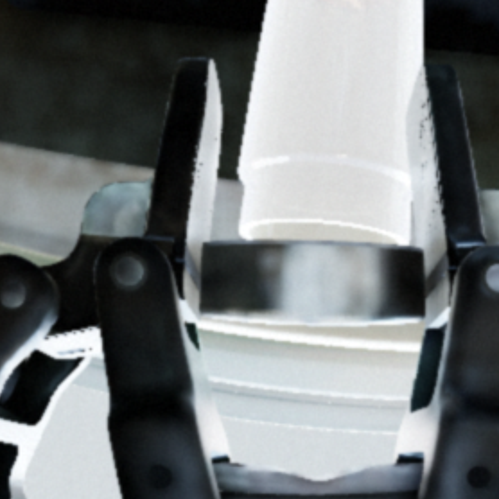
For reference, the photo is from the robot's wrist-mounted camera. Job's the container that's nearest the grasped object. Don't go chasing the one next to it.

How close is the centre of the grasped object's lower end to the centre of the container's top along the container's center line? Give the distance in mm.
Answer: 6.1 mm

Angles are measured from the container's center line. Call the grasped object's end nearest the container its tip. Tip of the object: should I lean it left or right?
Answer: Right.

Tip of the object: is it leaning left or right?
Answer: Left.

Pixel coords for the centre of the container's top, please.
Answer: x=323, y=242

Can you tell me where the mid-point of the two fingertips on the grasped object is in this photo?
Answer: x=315, y=85

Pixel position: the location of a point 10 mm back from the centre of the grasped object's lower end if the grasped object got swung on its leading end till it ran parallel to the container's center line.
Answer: x=306, y=302

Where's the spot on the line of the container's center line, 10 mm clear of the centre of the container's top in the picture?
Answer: x=319, y=285

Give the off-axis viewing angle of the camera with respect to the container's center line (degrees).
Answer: 77

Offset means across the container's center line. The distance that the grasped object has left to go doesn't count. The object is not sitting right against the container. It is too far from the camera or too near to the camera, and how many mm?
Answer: Too near to the camera, by 16.7 mm.

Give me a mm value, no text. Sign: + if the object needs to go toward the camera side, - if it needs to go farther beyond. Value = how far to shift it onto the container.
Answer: -16.7

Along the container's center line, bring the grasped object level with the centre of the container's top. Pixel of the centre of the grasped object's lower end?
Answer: x=314, y=222

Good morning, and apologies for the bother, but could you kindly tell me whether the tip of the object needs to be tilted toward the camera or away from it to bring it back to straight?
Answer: Away

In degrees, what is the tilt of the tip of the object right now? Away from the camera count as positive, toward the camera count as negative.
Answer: -7°

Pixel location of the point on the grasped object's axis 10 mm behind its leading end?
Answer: x=310, y=302
